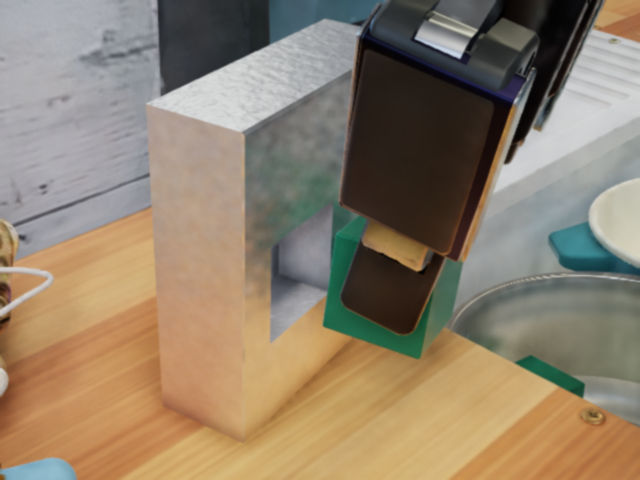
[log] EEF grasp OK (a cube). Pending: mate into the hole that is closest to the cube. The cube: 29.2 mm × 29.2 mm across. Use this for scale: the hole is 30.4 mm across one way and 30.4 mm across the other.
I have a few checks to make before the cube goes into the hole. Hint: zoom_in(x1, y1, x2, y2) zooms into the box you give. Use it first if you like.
zoom_in(230, 160, 490, 420)
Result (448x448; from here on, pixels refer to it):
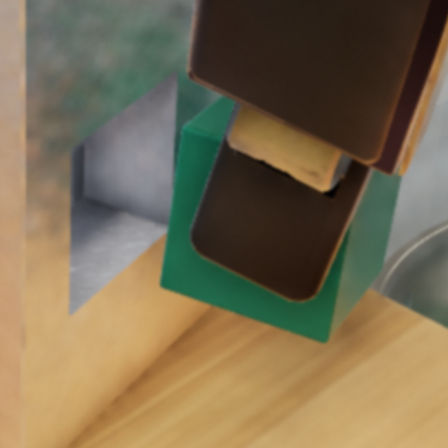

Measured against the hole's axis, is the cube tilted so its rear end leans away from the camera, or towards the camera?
away

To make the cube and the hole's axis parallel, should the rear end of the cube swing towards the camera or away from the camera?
towards

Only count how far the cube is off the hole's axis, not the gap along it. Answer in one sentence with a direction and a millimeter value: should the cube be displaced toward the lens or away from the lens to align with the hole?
It should be displaced 18 mm toward the lens.

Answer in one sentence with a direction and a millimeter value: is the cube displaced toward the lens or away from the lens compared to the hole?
It is displaced 18 mm away from the lens.

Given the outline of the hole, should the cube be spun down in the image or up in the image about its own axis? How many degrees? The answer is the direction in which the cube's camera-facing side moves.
down, 7 degrees

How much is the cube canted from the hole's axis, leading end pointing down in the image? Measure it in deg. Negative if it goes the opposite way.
2

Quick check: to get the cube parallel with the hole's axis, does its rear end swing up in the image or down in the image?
down

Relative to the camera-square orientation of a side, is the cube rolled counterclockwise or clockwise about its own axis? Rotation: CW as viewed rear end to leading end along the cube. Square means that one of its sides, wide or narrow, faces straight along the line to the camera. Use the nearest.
counterclockwise
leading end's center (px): [205, 176]
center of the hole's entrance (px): [124, 191]
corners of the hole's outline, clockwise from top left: [71, 149], [178, 69], [170, 228], [68, 317]
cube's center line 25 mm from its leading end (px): [347, 221]
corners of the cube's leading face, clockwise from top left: [181, 125], [251, 69], [226, 221], [157, 288]
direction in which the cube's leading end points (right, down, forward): [-0.90, -0.28, 0.33]
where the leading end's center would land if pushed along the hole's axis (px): [182, 168]
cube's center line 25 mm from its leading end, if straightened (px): [341, 223]
